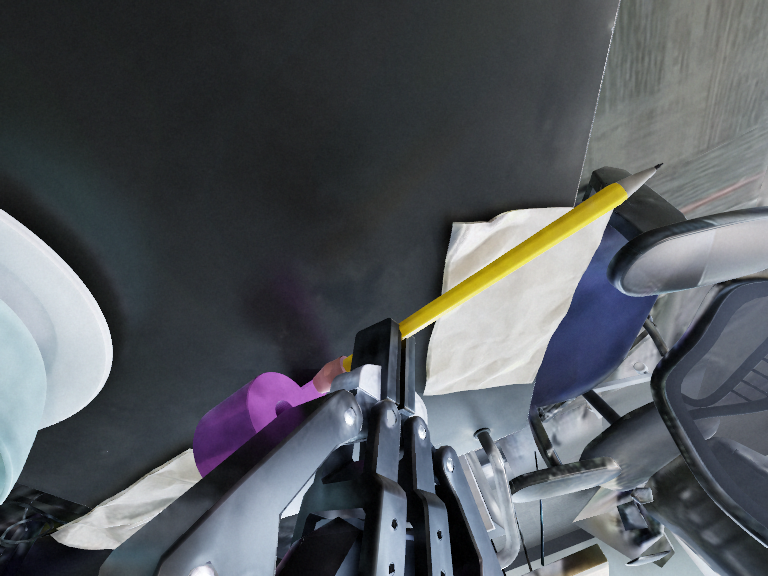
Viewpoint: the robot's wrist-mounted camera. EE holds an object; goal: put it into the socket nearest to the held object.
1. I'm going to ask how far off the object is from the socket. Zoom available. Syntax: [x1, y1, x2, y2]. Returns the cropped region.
[250, 340, 390, 480]
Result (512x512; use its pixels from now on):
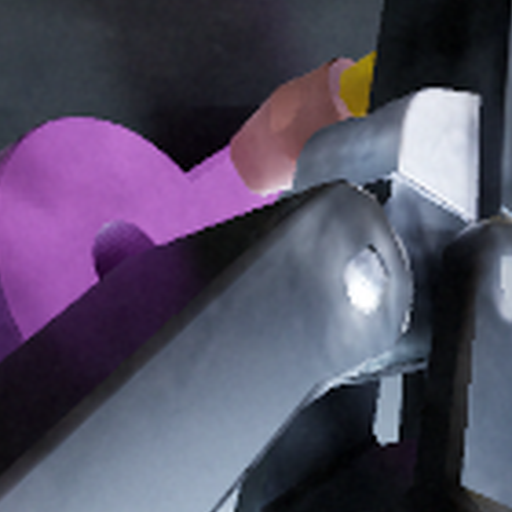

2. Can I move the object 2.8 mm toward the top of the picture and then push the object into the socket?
No. That move goes the wrong way. Tilt the object's rear end 9° further from the camera, pivoting on its leading end. Shift the object 2.8 mm toward the bottom of the picture. Then slide it straight in.

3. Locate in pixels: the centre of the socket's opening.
[132, 268]

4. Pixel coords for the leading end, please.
[243, 170]

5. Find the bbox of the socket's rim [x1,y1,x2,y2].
[92, 220, 170, 319]

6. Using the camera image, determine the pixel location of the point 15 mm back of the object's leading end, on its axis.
[319, 121]

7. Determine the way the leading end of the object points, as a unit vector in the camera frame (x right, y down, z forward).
[-0.76, 0.55, 0.36]

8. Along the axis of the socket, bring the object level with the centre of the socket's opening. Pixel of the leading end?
[120, 253]

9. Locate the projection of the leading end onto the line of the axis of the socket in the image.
[255, 186]
